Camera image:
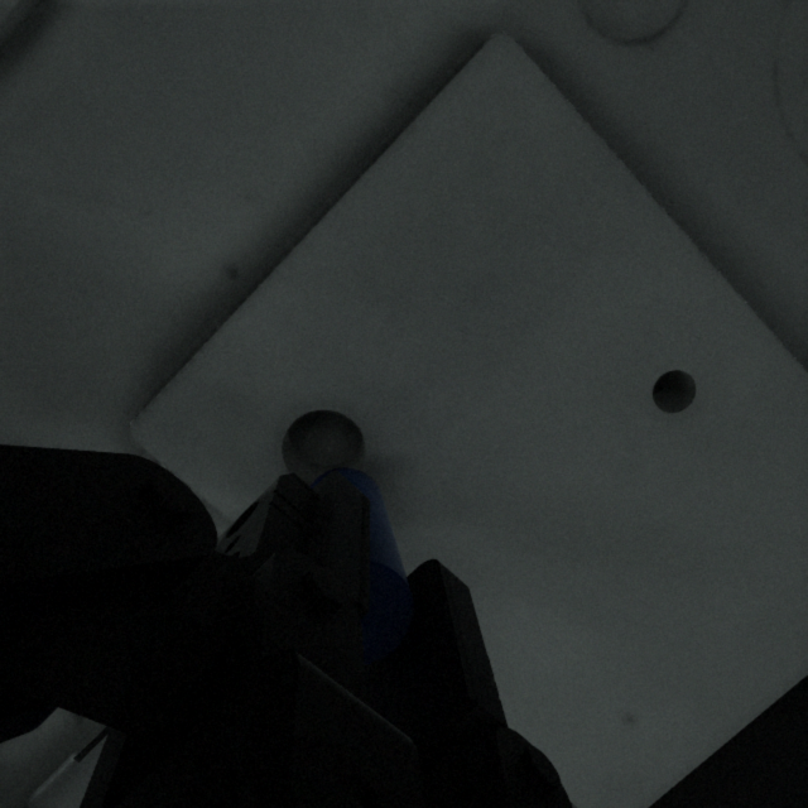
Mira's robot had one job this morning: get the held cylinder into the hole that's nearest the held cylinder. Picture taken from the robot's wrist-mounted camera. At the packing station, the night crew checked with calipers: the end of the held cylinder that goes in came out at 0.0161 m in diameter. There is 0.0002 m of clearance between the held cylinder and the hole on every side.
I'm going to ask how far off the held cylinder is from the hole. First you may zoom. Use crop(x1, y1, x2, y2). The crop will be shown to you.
crop(220, 340, 470, 590)
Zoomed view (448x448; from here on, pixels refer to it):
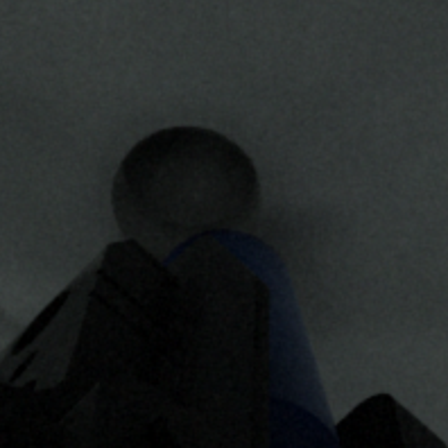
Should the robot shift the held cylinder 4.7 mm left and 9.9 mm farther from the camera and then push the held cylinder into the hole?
Not yet. That move goes the wrong way. Swing the held cylinder's rear end 3° left and 5° farther from the camera, pivoting on its leading end. Move the held cylinder 4.7 mm left and 9.9 mm closer to the camera. Then guide it straight in.
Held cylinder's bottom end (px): (222, 296)
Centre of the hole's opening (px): (186, 198)
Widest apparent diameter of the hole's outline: 148 px
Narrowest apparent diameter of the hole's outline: 139 px
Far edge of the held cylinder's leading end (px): (218, 363)
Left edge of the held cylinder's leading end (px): (150, 293)
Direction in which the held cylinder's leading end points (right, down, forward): [-0.13, -0.19, 0.97]
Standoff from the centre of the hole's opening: 4.6 mm
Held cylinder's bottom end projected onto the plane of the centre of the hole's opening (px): (222, 281)
